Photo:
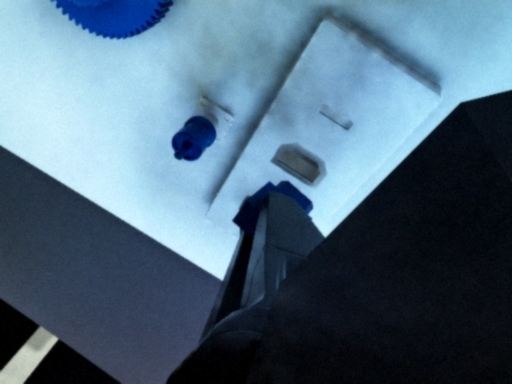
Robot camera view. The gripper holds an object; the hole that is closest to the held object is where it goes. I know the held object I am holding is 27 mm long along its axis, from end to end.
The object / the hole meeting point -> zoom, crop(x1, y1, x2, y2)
crop(230, 120, 350, 240)
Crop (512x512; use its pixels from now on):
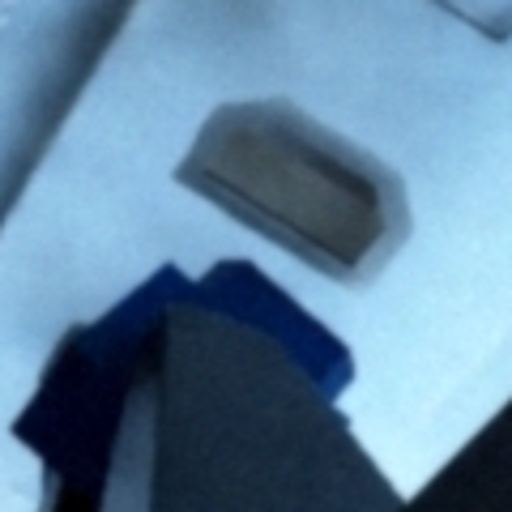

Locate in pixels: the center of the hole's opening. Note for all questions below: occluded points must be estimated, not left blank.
(302, 188)

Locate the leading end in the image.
(277, 330)

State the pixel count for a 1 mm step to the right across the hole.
9.9

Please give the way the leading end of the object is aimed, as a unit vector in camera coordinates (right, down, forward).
[0.50, -0.42, 0.76]

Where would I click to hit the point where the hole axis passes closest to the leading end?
(251, 309)

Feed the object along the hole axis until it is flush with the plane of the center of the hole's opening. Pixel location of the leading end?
(326, 208)

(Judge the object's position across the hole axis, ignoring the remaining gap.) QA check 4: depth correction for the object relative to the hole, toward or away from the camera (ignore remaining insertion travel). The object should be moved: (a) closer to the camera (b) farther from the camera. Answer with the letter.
a

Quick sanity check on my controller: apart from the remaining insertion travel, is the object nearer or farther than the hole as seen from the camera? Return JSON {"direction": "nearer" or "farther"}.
{"direction": "farther"}

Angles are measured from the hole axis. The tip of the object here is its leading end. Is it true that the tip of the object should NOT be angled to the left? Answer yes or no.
no
